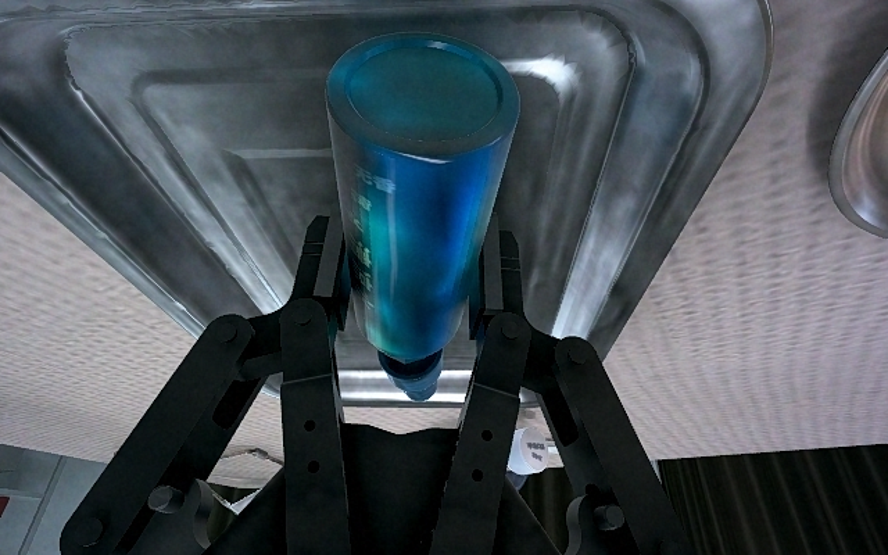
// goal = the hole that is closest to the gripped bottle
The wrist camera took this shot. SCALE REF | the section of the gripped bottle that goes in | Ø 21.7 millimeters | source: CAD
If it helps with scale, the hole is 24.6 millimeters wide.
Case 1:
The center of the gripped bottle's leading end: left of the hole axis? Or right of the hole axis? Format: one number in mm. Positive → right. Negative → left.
0.2
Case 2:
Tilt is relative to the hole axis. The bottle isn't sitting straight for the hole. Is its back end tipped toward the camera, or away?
Toward
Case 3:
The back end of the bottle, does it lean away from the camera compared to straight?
No
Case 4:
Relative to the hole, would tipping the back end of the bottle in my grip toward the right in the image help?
No
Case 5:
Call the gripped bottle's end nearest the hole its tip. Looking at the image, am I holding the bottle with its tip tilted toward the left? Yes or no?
Yes
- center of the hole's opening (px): (409, 348)
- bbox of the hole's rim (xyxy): [382, 323, 437, 375]
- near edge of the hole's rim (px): (417, 374)
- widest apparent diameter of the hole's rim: 56 px
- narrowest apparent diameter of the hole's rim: 51 px
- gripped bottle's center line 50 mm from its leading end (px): (411, 275)
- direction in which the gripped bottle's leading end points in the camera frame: [-0.09, 0.52, 0.85]
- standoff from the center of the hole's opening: 12.0 mm
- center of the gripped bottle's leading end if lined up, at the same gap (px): (406, 337)
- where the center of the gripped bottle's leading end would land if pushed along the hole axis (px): (410, 349)
